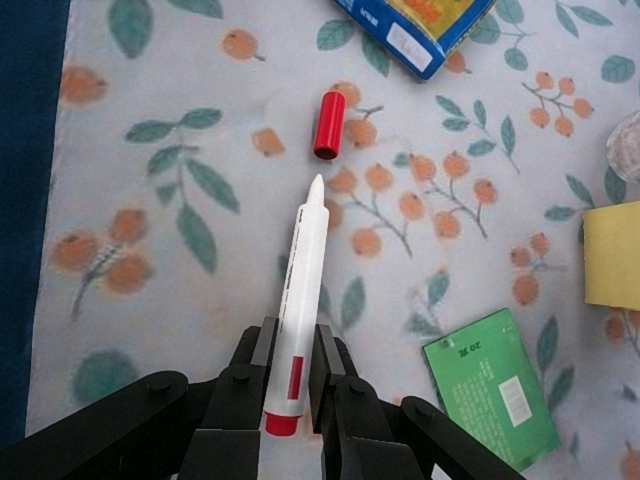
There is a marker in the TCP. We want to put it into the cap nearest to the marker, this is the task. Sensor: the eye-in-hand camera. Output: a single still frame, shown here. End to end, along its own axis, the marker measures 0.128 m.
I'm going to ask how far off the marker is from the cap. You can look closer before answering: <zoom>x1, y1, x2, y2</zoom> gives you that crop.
<zoom>270, 110, 370, 210</zoom>
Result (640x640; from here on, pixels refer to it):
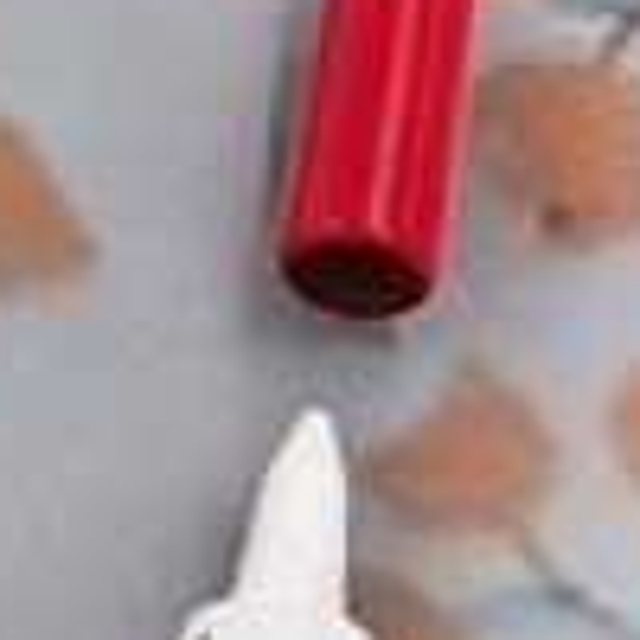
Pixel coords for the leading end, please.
x=315, y=419
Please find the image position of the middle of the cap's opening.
x=354, y=281
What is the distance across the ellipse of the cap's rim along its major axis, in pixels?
141 px
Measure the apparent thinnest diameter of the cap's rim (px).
72 px
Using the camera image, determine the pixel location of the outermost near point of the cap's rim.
x=360, y=244
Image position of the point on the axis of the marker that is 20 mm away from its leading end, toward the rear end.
x=289, y=593
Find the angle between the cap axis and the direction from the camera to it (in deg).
61 degrees
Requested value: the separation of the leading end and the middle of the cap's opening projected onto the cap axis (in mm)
13.4 mm
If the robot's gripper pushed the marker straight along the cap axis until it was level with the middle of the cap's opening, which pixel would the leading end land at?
x=336, y=291
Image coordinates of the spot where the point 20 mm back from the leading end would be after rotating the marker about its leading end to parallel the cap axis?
x=284, y=616
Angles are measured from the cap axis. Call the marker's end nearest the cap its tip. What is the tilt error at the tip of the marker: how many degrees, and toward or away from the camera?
15° away from the camera
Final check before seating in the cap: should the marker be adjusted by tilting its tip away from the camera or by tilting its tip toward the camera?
It should be adjusted by tilting its tip 15° toward the camera.
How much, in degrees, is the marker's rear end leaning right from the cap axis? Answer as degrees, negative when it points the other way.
0
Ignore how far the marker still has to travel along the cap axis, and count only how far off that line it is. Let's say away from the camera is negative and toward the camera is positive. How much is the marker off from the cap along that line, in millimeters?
-2.4 mm
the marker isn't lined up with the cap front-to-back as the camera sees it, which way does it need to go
forward, toward the camera
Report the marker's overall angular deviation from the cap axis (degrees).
16 degrees
